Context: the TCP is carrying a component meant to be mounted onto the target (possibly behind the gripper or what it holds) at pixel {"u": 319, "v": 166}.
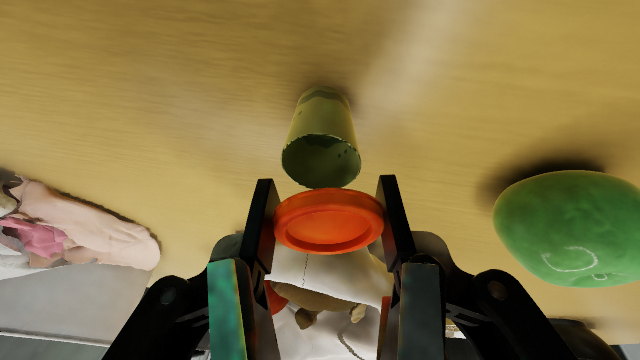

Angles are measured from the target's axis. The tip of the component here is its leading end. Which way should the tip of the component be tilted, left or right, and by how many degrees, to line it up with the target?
Right, 8 degrees
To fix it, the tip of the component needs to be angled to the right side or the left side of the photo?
It needs to be angled to the right side.
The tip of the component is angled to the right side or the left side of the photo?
It is angled to the left side.
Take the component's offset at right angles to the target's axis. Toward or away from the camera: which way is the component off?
Away from the camera
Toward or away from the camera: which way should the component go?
Toward the camera
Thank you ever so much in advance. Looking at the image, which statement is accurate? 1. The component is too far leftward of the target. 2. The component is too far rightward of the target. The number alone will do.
2
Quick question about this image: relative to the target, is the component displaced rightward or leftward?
It's displaced rightward.
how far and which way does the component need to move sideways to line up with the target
7.9 mm left
